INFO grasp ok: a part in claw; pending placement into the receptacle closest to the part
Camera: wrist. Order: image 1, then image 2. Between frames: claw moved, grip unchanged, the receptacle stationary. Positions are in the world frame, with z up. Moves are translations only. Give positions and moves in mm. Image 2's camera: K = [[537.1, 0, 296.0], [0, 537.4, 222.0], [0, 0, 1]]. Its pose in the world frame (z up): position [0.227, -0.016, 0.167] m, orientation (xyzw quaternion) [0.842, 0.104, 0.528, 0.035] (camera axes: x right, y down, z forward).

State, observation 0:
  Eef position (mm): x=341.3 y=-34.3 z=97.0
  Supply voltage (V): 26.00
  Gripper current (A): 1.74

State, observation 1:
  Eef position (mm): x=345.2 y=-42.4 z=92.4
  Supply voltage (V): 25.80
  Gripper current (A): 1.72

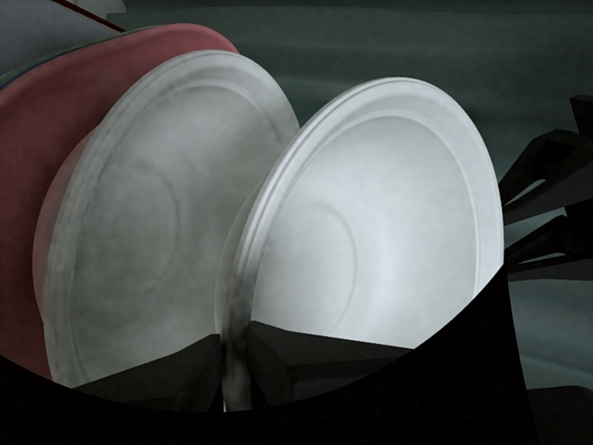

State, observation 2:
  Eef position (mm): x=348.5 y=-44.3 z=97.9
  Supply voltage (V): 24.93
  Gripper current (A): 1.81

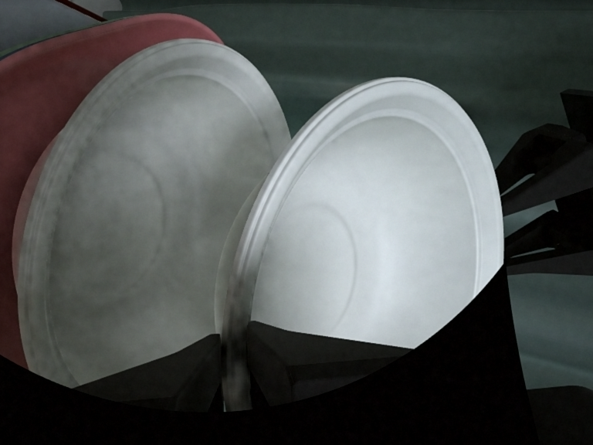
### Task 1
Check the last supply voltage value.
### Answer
24.93 V
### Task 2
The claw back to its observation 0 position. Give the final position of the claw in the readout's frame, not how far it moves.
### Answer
x=341.3 y=-34.3 z=97.0
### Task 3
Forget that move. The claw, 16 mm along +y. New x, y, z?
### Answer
x=348.5 y=-28.3 z=97.9
